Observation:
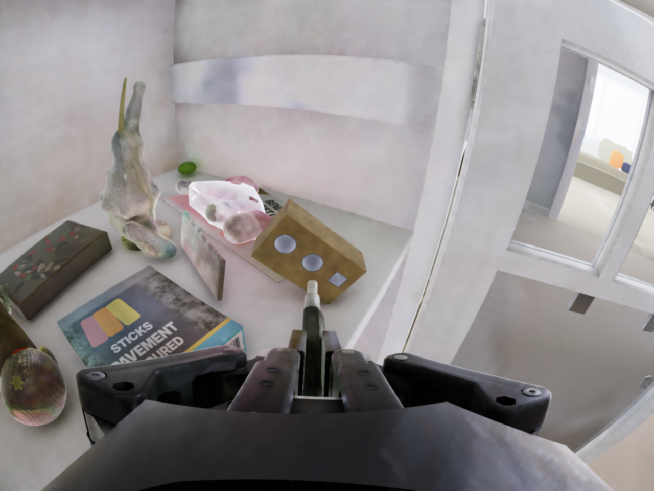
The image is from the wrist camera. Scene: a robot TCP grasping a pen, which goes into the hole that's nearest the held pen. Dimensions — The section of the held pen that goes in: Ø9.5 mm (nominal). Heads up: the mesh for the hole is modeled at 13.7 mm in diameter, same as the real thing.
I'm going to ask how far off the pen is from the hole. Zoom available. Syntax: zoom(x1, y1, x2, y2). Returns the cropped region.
zoom(260, 230, 370, 340)
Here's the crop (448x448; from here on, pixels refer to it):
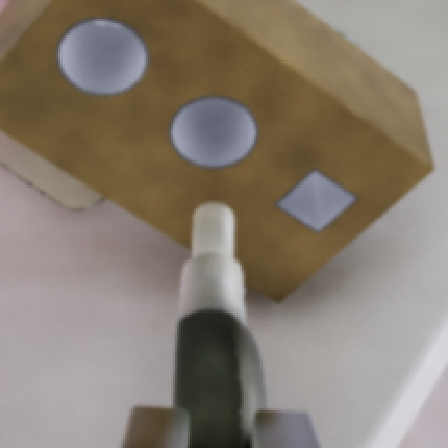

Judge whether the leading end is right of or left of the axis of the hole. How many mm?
0.0 mm

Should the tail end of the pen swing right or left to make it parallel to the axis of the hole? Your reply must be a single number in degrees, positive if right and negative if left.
0

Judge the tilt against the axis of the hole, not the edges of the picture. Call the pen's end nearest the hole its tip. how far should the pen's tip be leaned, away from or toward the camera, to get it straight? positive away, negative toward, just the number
+7°

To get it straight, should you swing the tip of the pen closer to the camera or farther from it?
farther

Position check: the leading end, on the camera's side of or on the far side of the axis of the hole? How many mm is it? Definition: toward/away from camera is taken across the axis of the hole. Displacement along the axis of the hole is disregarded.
far side, 0.3 mm

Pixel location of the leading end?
(213, 215)

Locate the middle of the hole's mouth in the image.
(213, 132)

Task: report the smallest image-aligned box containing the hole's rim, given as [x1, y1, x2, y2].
[172, 98, 255, 166]

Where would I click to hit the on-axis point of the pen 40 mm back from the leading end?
(213, 438)

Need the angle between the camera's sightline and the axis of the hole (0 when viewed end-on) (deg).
36°

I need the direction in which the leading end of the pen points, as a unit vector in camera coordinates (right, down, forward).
[-0.03, -0.64, 0.77]

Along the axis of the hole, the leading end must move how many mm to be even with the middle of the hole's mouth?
20.8 mm

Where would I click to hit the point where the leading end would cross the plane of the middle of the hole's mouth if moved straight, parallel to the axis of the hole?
(213, 134)

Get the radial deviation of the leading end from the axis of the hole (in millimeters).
0.3 mm
